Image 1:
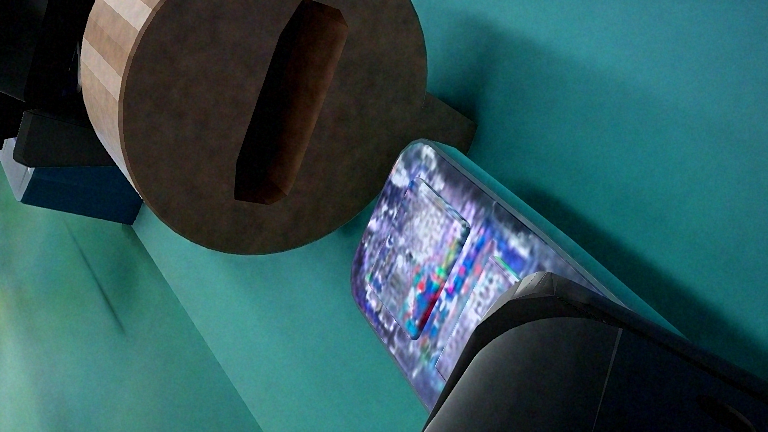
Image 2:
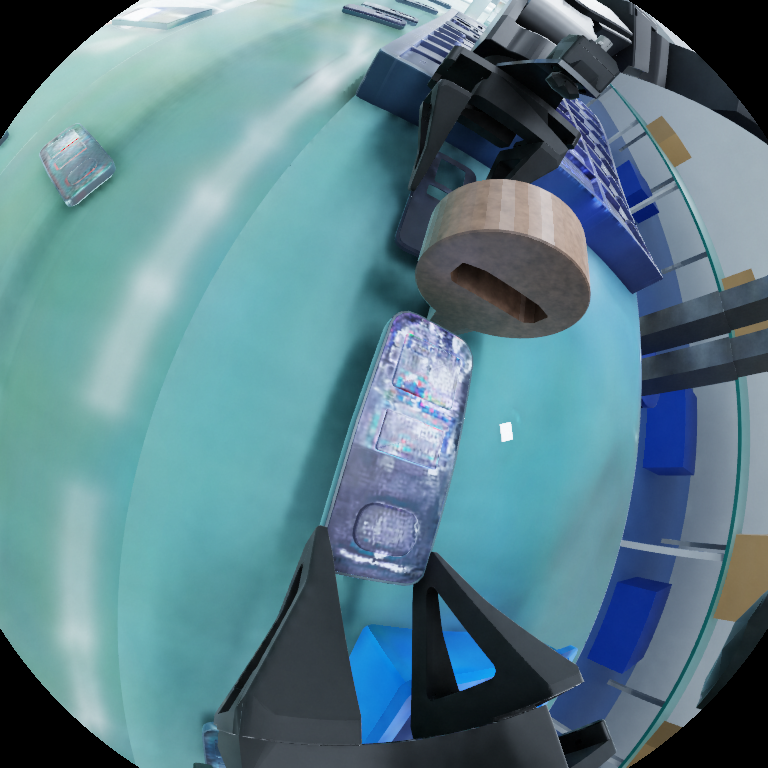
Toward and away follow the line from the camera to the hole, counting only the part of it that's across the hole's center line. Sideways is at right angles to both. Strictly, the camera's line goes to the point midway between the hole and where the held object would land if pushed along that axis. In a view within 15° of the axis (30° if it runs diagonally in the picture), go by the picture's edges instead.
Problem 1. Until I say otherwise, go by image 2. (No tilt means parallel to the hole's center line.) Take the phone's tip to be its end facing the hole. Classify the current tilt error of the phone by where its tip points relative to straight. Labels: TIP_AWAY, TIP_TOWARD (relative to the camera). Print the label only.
TIP_AWAY
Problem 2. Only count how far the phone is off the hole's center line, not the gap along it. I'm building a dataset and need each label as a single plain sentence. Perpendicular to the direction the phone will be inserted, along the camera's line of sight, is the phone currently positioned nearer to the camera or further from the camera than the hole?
It is positioned further from the camera.
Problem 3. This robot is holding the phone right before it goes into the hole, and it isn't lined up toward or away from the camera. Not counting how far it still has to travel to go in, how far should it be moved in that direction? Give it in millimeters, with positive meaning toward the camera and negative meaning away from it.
+16 mm
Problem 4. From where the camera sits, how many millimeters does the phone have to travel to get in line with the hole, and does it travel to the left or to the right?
28 mm, to the right
